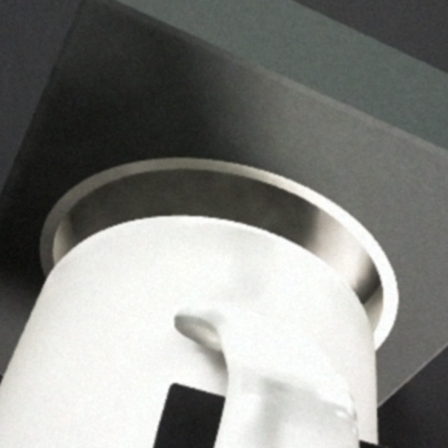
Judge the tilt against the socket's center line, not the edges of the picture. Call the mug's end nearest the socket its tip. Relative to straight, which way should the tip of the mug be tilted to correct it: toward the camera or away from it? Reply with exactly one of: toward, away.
toward

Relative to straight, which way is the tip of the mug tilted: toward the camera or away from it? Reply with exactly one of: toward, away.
away

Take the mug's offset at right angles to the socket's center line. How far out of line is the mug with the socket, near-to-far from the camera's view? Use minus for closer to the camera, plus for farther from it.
-3.4 mm

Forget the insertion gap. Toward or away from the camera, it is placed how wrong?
Too much toward the camera
